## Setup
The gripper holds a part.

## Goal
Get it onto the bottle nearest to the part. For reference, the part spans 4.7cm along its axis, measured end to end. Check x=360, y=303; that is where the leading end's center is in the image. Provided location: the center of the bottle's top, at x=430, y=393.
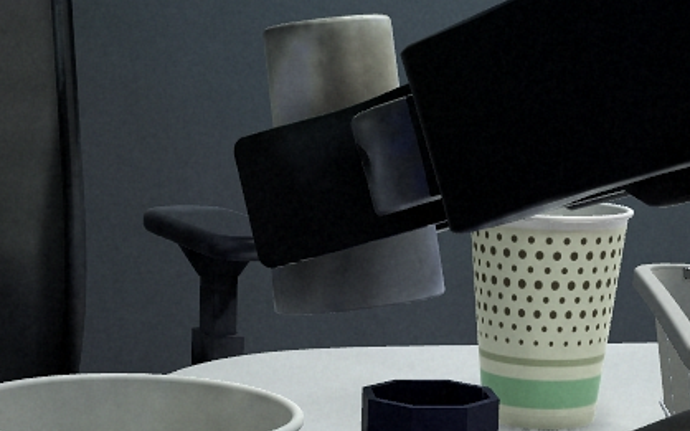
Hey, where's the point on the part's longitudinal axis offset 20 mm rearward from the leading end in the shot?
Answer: x=345, y=184
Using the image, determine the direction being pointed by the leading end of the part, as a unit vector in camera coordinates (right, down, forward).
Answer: [0.12, 0.99, 0.10]
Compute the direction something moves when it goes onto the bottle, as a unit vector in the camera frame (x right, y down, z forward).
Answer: [-0.04, 0.99, 0.16]
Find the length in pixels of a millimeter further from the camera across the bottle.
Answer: 1.3
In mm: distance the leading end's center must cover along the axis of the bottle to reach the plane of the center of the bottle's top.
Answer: 13.5 mm
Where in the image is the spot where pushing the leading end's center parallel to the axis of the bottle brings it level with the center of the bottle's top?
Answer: x=358, y=381
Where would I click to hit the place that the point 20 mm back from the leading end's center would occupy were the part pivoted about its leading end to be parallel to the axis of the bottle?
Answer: x=363, y=184
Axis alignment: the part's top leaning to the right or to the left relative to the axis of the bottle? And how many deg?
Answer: left, 9°
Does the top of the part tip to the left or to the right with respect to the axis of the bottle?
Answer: left
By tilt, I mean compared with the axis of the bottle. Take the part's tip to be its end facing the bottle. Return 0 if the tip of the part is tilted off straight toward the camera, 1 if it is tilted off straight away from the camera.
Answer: 0
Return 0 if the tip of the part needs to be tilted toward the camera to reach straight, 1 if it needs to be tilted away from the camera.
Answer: 1
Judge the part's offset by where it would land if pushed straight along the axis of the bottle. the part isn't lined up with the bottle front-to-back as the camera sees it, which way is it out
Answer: back, away from the camera
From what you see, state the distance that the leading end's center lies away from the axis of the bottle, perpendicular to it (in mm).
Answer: 14.3 mm
